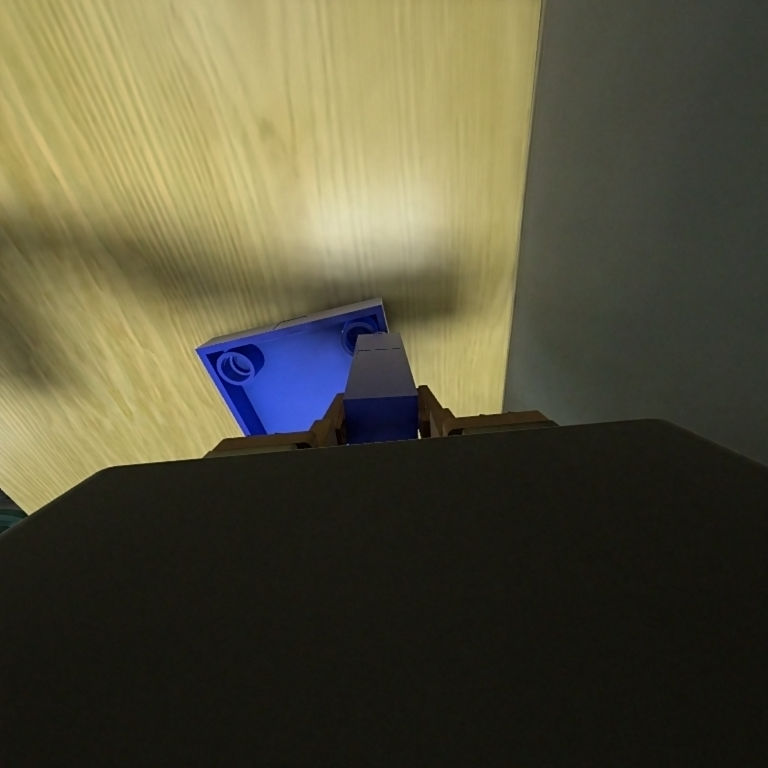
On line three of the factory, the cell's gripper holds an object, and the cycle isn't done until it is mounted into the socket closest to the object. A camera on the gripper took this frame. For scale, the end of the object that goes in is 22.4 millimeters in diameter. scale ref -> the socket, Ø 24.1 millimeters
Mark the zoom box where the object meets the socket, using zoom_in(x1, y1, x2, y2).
zoom_in(320, 300, 440, 420)
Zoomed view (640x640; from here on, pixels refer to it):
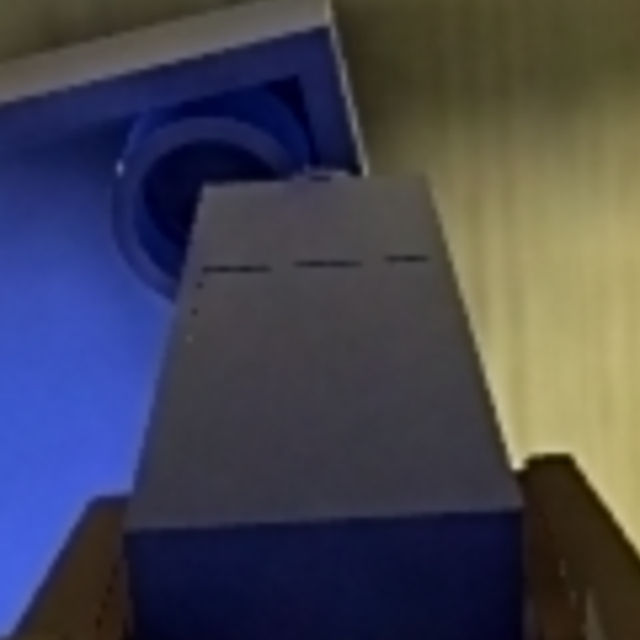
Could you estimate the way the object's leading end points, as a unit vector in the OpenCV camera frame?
[-0.02, -0.41, 0.91]
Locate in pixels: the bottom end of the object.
(318, 232)
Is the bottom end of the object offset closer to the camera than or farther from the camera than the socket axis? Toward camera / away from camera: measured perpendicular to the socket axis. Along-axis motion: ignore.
closer
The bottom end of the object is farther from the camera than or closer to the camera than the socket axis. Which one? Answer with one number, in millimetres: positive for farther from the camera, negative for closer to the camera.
-2
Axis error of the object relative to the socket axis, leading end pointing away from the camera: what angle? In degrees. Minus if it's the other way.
3.4
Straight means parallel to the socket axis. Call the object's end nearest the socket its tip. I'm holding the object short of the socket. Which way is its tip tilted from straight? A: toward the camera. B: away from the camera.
B
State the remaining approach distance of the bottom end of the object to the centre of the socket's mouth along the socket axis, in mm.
10 mm
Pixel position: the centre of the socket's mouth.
(211, 216)
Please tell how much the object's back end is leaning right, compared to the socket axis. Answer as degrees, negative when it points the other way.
-0.5
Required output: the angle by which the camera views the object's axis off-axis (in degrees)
16.3
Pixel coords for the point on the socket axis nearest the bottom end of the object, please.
(208, 237)
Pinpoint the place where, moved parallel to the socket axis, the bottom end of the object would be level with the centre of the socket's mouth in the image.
(318, 211)
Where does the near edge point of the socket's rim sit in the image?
(214, 139)
